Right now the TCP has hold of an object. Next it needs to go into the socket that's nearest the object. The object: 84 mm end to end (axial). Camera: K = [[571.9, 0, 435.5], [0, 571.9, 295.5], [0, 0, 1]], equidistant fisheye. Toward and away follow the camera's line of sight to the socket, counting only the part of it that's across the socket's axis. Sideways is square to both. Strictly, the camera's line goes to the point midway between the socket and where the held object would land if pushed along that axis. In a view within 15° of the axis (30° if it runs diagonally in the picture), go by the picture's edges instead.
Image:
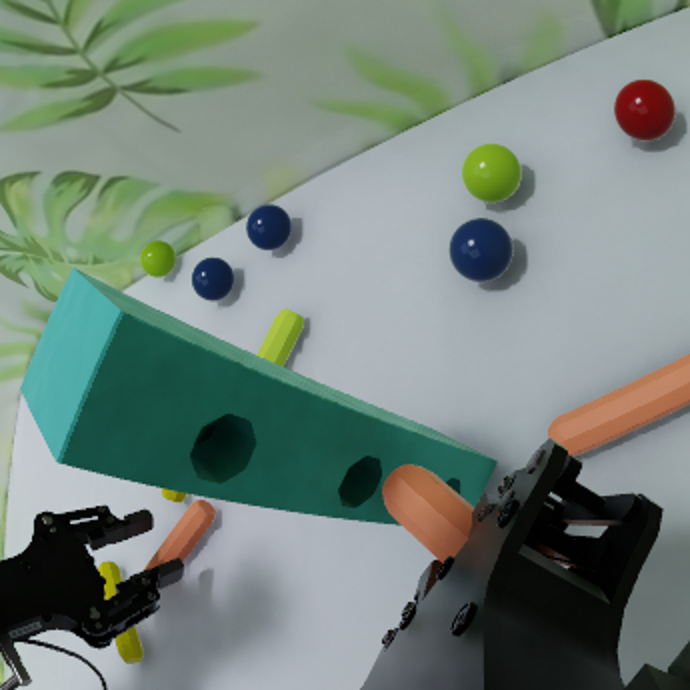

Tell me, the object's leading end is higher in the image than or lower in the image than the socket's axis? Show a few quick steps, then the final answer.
Leading end at x=397, y=479, socket at x=361, y=482
Gap along the axis ≈ 11.1 mm
Pushed straight in, it lands at x=374, y=465
Its miss has a component of 21.1 px up in the image
Scale that way ≈ 2.84 px/mm
Offset = 21.1 / 2.84 = 7.4 mm
Answer: higher
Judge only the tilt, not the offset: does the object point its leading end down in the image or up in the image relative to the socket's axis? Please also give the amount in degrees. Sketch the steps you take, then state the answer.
Leading end at x=397, y=479
30 mm back along its center line: x=459, y=535
If it were straight, that would be at x=467, y=520
The difference has a component of 16.8 px down in the image
At about 3.16 px/mm, that's 16.8 / 3.16 = 5.3 mm
Its back end leans asin(5.3 / 30) = 10° that way, so its leading end points up in the image
Answer: up, 10°
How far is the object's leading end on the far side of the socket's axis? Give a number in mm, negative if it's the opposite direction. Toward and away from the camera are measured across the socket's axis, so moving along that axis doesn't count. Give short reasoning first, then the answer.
Leading end at x=397, y=479, socket at x=361, y=482
Gap along the axis ≈ 11.1 mm
Pushed straight in, it lands at x=374, y=465
Its miss has a component of 2.0 px farther from the camera
Scale that way ≈ 1.66 px/mm
Offset = 2.0 / 1.66 = 1.2 mm
Answer: 1.2
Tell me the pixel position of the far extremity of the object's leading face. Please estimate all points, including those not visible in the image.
x=406, y=485
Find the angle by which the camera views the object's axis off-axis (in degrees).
62°
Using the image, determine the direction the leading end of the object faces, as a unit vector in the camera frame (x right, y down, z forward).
[-0.68, -0.43, 0.59]
